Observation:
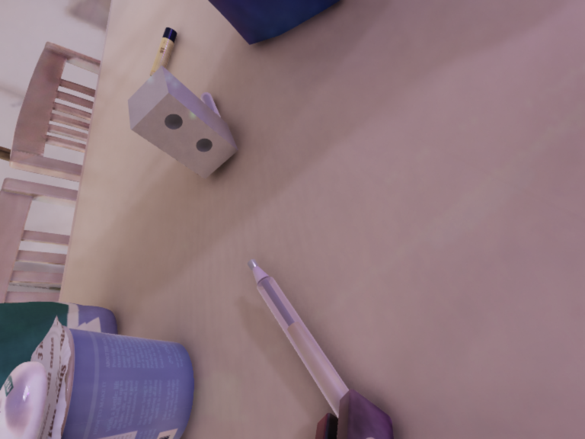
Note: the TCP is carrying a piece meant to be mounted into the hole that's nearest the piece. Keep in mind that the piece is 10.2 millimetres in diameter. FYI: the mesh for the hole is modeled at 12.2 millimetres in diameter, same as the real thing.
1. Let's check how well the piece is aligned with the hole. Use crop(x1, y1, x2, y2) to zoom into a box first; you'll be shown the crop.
crop(50, 20, 360, 330)
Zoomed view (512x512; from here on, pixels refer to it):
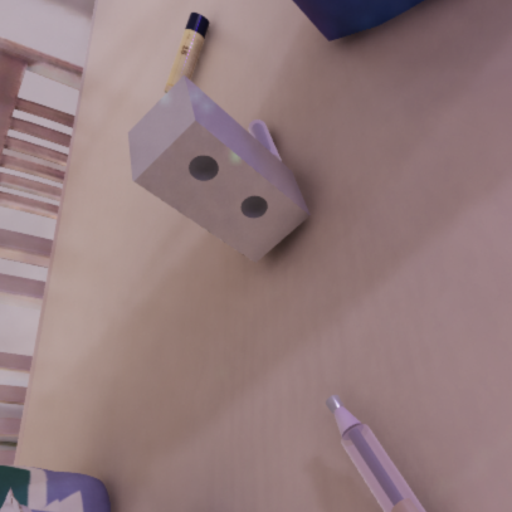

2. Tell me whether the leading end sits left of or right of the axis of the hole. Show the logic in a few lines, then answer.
Leading end at [332, 400], hole at [254, 207]
Gap along the axis ≈ 117.6 mm
Pushed straight in, it lands at [264, 204]
Its miss has a component of 10.9 px right
Scale that way ≈ 2.18 px/mm
Offset = 10.9 / 2.18 = 5.0 mm
=> Right

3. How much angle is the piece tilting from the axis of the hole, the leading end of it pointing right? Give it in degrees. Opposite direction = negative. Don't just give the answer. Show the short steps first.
Leading end at [332, 400]
30 mm back along its center line: [376, 468]
If it were straight, that would be at [358, 476]
The difference has a component of 20.0 px right
At about 3.28 px/mm, that's 20.0 / 3.28 = 6.1 mm
Its back end leans asin(6.1 / 30) = 12° that way, so its leading end points left
=> -12
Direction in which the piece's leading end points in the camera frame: [-0.53, -0.64, 0.56]
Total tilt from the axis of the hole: 12°
